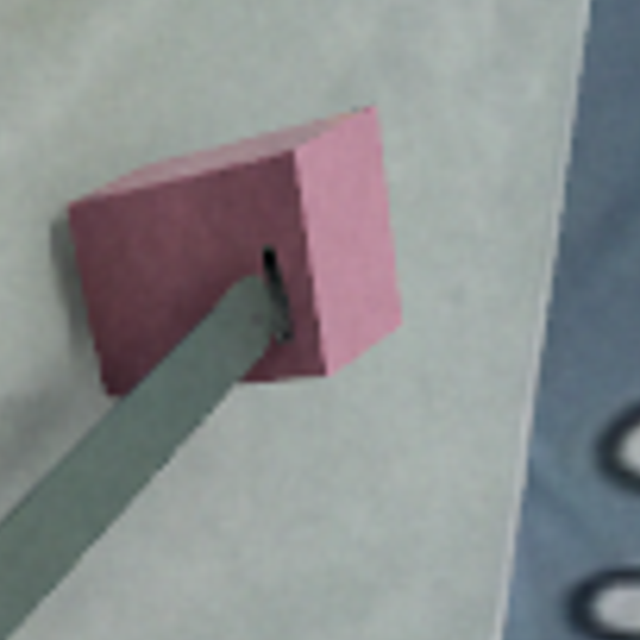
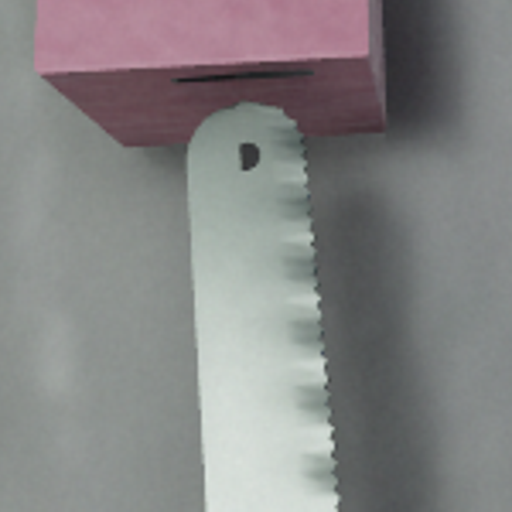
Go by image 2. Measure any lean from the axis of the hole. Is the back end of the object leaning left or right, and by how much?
Right, 4°
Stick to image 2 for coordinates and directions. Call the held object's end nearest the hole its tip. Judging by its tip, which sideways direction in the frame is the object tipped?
Left
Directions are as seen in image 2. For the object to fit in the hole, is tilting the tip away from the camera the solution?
No
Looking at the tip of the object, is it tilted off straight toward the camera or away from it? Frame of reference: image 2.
Away
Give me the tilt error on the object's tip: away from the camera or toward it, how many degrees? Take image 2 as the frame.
Away from the camera, 8°
